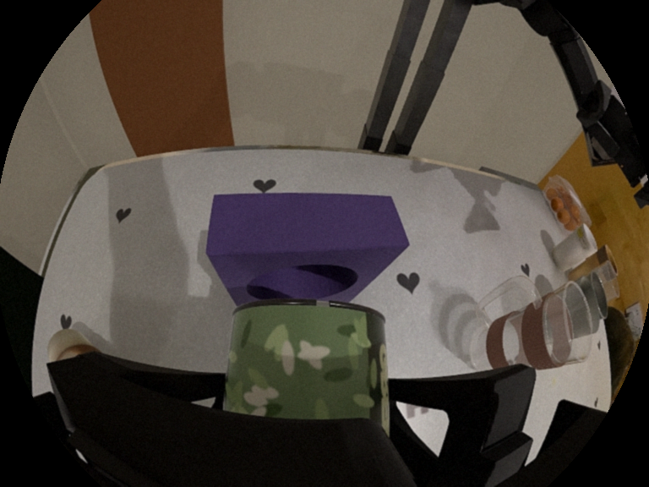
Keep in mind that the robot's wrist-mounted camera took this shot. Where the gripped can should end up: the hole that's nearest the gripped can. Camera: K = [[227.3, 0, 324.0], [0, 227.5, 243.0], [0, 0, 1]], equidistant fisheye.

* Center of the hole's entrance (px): [302, 287]
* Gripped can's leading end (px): [308, 323]
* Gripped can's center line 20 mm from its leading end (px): [307, 363]
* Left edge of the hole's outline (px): [248, 293]
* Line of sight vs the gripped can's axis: 76.0°
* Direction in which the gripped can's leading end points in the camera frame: [0.01, -0.83, 0.56]
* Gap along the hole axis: 3.00 cm
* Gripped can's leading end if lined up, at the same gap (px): [308, 331]
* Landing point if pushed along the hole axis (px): [301, 268]
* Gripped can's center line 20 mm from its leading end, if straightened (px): [314, 363]
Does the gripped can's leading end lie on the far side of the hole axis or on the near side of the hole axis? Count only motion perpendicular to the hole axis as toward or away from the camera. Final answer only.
Near side
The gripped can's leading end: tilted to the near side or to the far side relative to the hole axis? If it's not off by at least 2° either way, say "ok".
Far side
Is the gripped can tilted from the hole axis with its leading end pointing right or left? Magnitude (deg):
Right, 9.5°
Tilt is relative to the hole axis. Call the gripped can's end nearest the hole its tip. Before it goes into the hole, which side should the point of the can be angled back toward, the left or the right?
It should be angled back toward the left.
